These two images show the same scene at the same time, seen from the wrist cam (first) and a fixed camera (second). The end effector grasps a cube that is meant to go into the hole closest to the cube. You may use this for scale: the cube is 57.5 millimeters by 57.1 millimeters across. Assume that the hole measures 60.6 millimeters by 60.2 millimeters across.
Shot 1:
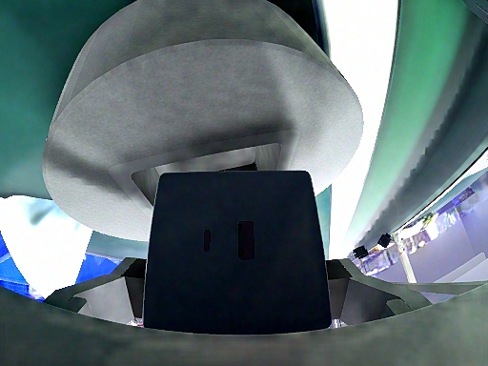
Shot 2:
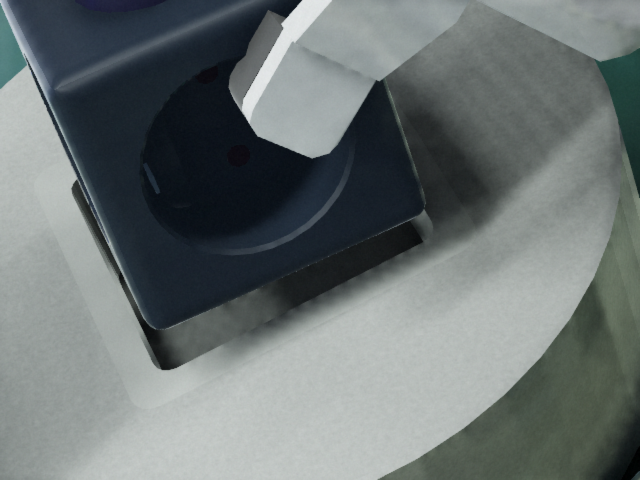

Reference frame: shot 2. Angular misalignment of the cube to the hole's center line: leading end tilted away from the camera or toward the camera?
toward
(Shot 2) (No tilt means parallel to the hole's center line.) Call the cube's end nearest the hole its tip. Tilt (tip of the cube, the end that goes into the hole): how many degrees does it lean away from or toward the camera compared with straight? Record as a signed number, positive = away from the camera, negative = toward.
-13°
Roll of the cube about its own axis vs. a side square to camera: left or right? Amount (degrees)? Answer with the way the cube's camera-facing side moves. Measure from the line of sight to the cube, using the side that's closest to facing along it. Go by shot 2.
right, 5°
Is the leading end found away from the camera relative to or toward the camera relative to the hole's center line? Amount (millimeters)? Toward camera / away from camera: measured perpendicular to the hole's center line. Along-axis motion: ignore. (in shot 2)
toward, 9.3 mm
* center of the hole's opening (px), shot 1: [212, 192]
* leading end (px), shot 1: [235, 201]
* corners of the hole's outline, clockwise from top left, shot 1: [127, 173], [283, 141], [267, 203], [168, 225]
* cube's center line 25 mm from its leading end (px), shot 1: [236, 255]
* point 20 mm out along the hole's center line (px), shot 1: [221, 232]
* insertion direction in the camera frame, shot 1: [-0.24, -0.86, 0.45]
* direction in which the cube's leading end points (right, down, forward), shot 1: [-0.03, -0.85, 0.52]
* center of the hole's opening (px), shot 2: [246, 206]
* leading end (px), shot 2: [253, 210]
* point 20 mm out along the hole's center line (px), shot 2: [216, 140]
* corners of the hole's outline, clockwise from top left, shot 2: [66, 183], [326, 52], [441, 232], [159, 376]
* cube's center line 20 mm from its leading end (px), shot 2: [221, 128]
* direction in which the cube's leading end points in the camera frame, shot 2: [0.29, 0.78, 0.55]
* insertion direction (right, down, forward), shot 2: [0.27, 0.63, 0.73]
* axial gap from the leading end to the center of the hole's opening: 7.5 mm
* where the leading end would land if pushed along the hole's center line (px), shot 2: [265, 235]
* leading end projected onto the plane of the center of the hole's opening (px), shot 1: [232, 187]
